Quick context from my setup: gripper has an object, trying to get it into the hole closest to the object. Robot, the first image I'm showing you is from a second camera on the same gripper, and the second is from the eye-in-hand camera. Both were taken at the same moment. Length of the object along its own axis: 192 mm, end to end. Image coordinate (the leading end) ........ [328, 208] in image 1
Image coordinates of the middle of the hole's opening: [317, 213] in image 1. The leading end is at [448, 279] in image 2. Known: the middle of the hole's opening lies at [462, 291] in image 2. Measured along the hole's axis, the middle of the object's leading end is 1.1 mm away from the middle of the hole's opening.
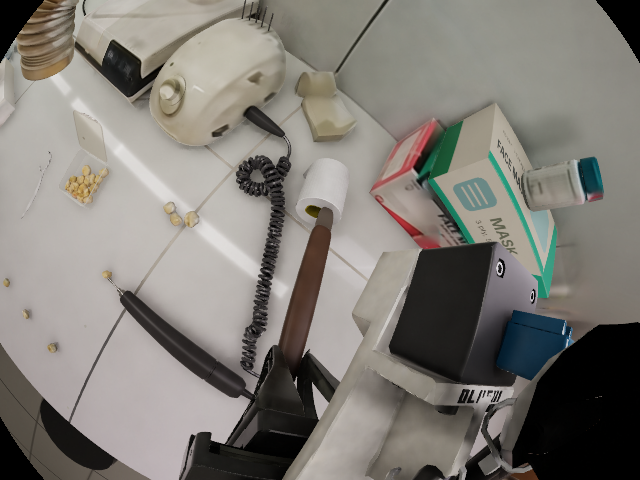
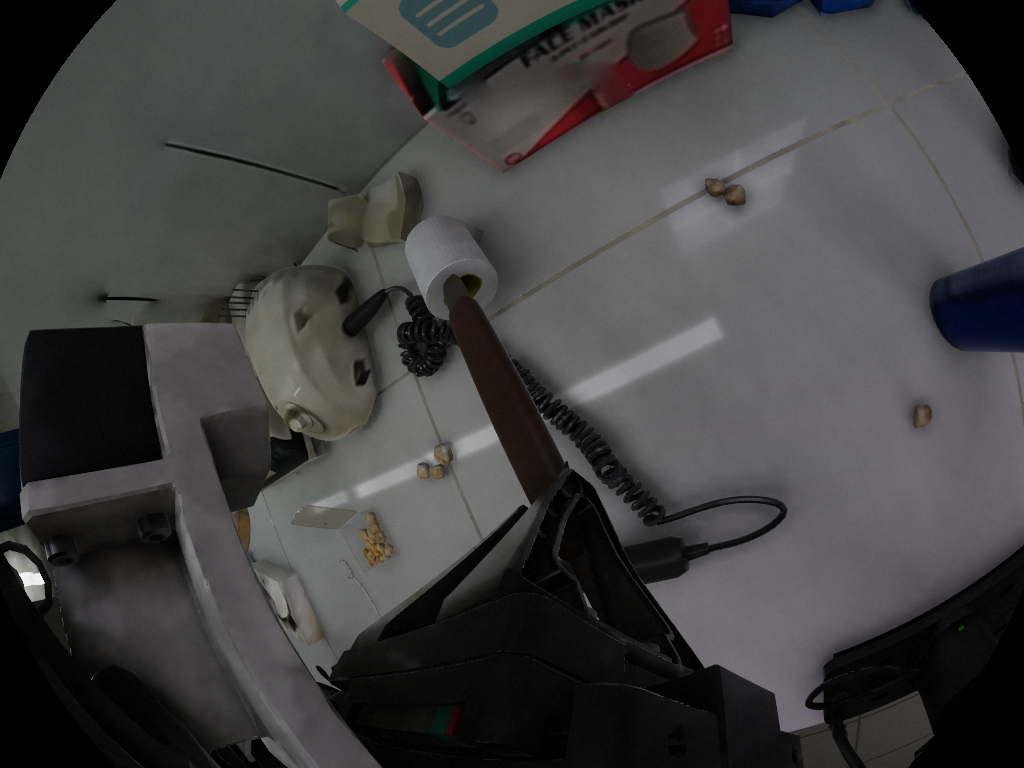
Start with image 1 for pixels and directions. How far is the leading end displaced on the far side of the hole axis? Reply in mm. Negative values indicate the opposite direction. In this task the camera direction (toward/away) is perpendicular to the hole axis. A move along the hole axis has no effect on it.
-12.7
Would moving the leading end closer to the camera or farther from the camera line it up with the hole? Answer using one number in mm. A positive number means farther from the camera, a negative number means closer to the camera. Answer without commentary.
12.7
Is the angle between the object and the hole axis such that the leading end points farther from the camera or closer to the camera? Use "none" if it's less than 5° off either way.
none
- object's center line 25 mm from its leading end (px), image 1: [322, 230]
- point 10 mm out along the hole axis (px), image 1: [315, 221]
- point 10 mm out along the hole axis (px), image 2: [468, 302]
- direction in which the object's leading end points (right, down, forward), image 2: [-0.39, -0.76, 0.53]
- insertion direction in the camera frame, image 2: [-0.41, -0.75, 0.52]
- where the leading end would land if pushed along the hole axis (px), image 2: [447, 278]
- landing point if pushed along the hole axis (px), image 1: [328, 207]
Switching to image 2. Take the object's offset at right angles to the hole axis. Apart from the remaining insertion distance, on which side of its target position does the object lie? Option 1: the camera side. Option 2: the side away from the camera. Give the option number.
1
